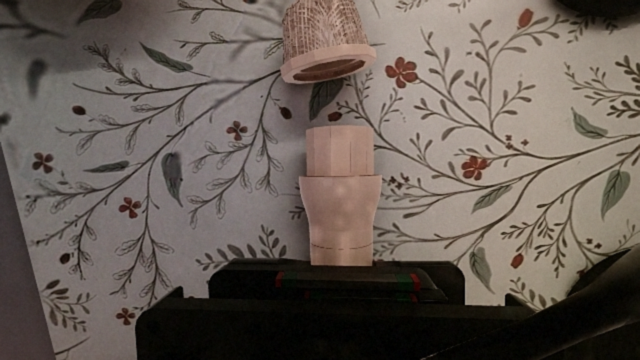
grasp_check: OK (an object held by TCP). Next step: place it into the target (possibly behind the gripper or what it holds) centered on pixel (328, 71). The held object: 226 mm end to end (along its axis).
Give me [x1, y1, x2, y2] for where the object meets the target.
[180, 0, 510, 330]
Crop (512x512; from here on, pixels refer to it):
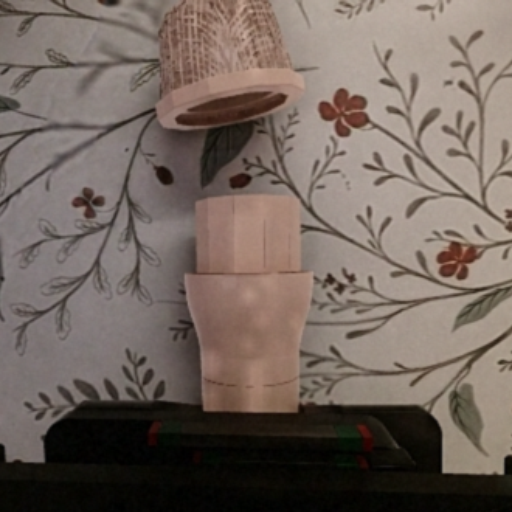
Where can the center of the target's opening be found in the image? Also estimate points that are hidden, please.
[230, 110]
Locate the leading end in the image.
[247, 202]
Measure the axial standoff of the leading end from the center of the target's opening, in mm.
32 mm
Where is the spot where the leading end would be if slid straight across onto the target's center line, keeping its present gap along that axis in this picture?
[246, 202]
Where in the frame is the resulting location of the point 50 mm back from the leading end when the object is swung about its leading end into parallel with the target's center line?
[270, 336]
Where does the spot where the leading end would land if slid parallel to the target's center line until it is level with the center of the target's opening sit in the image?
[231, 109]
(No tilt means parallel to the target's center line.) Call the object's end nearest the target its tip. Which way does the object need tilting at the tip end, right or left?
Left
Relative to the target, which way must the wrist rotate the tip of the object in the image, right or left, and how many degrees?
Left, 9 degrees
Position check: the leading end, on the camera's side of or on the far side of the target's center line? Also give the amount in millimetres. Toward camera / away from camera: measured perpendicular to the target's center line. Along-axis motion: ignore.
Can't tell exactly from this view: probably between 4 mm to the camera's side and 7 mm to the far side. A closer look or another angle would help.
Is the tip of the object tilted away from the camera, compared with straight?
Yes
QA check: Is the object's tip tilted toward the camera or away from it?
The tip is tilted 7° away from the camera.
